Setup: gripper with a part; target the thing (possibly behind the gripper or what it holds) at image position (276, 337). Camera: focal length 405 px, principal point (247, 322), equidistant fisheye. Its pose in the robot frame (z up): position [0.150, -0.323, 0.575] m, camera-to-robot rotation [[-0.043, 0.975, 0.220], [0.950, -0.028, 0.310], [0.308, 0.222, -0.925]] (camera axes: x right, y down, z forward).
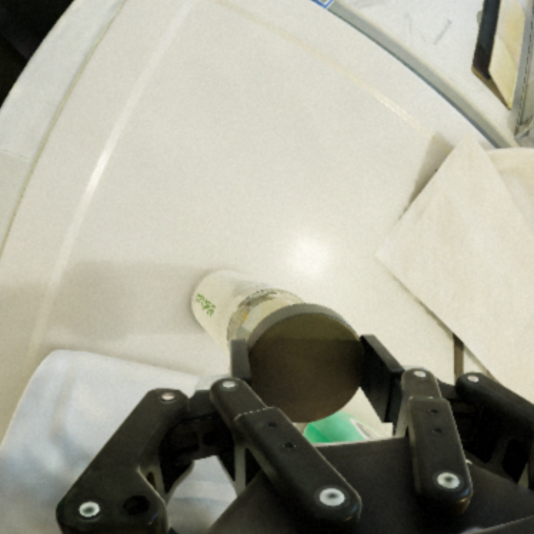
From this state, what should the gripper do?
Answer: Swing the part's back end 13.4° to the right and 6.0° toward the top of the picture, pivoting on its leading end. Move the part 1 mm to the left and 3 mm toward the top of the picture. Then push it straight on.

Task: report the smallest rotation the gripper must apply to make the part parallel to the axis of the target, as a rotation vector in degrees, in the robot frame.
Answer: [-13, -7, 0]

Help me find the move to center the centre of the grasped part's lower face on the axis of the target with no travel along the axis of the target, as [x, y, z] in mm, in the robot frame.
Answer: [-2.9, -1.5, 0.0]

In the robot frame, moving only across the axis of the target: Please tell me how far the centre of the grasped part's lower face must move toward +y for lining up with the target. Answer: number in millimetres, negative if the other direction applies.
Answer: -2

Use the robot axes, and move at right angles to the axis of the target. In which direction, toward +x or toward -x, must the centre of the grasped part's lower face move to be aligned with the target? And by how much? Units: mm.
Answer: -x, 3 mm
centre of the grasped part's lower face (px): (301, 359)
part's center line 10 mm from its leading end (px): (306, 369)
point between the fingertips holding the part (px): (302, 355)
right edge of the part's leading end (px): (356, 358)
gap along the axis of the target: 26 mm
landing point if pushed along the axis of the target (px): (278, 343)
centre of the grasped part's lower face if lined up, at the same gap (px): (298, 352)
